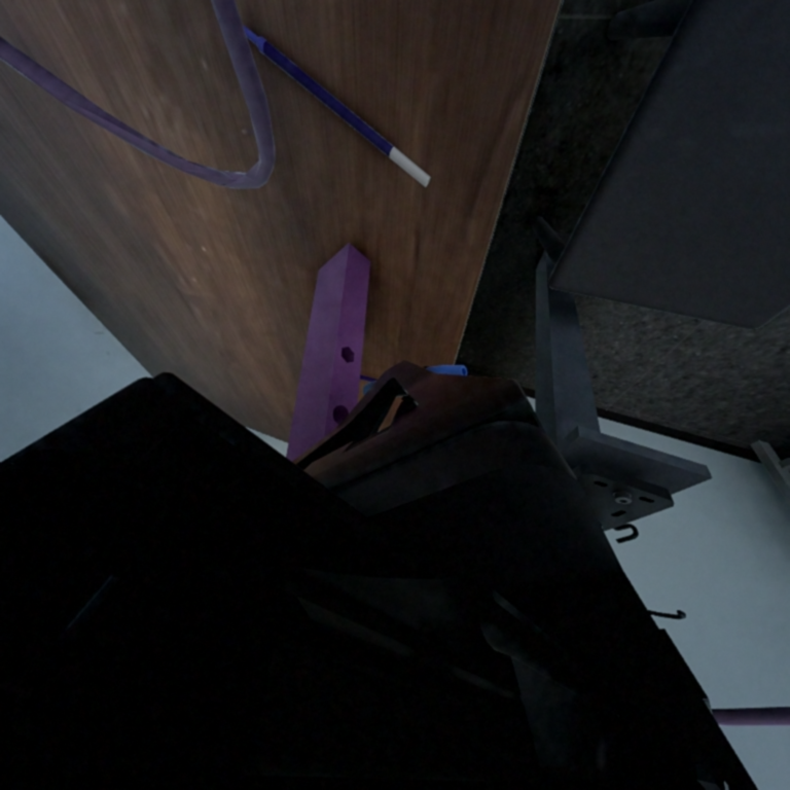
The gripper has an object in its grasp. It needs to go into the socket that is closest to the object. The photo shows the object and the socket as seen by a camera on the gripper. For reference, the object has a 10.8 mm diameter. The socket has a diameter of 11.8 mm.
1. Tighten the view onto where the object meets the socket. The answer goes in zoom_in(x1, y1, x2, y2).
zoom_in(280, 340, 390, 450)
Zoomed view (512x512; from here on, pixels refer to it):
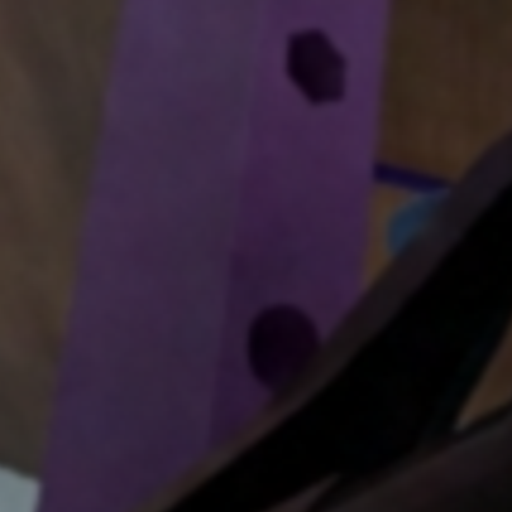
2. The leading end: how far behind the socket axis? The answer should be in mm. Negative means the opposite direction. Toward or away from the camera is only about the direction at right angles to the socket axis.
-3
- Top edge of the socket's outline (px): (273, 304)
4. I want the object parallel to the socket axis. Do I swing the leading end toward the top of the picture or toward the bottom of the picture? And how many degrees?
Down, 3°
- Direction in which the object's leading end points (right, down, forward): [-0.69, 0.12, 0.71]
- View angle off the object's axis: 39°
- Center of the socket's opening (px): (285, 349)
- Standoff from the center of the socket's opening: 30 mm
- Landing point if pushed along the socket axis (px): (251, 290)
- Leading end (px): (417, 239)
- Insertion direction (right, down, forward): [-0.75, 0.20, 0.64]
